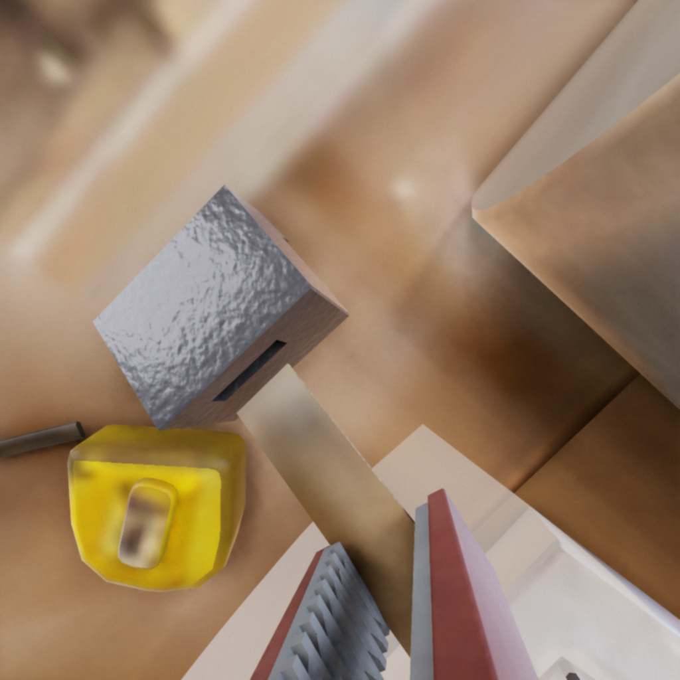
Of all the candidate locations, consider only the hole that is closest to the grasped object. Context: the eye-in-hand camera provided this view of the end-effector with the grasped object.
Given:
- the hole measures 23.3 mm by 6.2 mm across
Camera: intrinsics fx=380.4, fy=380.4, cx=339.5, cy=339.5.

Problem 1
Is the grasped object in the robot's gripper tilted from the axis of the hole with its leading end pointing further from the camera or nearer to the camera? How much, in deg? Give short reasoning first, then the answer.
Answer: If it were straight, the grasped object would be seen about 72° from end-on
It's seen about 72° from end-on
Its back end leans 72 - 72 = 0°
=> 0°
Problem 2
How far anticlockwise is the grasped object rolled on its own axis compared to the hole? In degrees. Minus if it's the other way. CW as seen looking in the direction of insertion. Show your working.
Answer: Across its leading end, its midline runs from (237, 412) to (288, 363)
Matched to the hole, that would run from (236, 412) to (288, 363)
So it's rolled about 2° anticlockwise
=> 2
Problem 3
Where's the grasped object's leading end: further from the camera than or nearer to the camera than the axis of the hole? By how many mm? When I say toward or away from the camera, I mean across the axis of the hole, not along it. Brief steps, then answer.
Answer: Leading end at (262, 388), hole at (249, 371)
Gap along the axis ≈ 6.9 mm
Pushed straight in, it lands at (246, 367)
Its miss has a component of 5.3 px nearer to the camera
Scale that way ≈ 1.45 px/mm
Offset = 5.3 / 1.45 = 3.7 mm
=> 3.7 mm nearer
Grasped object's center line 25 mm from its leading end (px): (326, 473)
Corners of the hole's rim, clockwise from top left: (211, 401), (276, 339), (287, 342), (225, 400)
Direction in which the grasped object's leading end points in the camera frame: [-0.63, -0.73, 0.28]
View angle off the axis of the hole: 69°
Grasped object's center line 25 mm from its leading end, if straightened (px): (324, 474)
